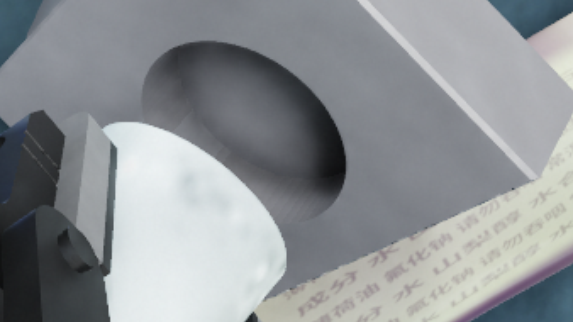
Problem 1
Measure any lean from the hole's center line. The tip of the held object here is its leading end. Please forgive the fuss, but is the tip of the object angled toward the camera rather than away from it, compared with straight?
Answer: Yes

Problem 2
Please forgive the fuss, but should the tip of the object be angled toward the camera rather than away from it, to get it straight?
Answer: No
